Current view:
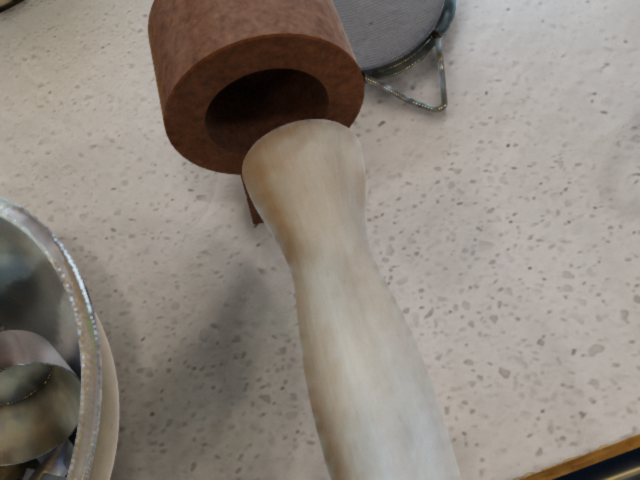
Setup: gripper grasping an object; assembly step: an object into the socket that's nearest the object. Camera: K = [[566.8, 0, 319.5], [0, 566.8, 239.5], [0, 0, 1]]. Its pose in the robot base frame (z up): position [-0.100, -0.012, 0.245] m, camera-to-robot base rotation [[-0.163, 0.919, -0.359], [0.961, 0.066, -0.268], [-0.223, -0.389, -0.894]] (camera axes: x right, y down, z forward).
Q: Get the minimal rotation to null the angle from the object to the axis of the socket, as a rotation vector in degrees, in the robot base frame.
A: [-2, 4, 0]
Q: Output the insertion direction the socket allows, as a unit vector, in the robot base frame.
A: [-0.91, -0.42, 0.00]
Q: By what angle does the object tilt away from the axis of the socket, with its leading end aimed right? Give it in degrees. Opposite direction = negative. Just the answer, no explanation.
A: 0
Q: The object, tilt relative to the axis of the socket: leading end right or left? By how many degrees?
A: 0°
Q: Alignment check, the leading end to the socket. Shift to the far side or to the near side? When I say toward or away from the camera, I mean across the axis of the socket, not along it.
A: Near side
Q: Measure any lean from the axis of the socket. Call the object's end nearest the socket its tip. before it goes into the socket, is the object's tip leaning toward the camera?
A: no
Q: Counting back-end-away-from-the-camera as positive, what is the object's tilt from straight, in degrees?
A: -4 degrees
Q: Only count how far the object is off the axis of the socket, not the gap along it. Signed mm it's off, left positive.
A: -7 mm
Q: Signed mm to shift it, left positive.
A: 7 mm
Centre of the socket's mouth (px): (268, 115)
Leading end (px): (299, 157)
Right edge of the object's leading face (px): (355, 141)
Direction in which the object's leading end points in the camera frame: [-0.24, -0.83, 0.50]
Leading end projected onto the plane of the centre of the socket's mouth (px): (290, 127)
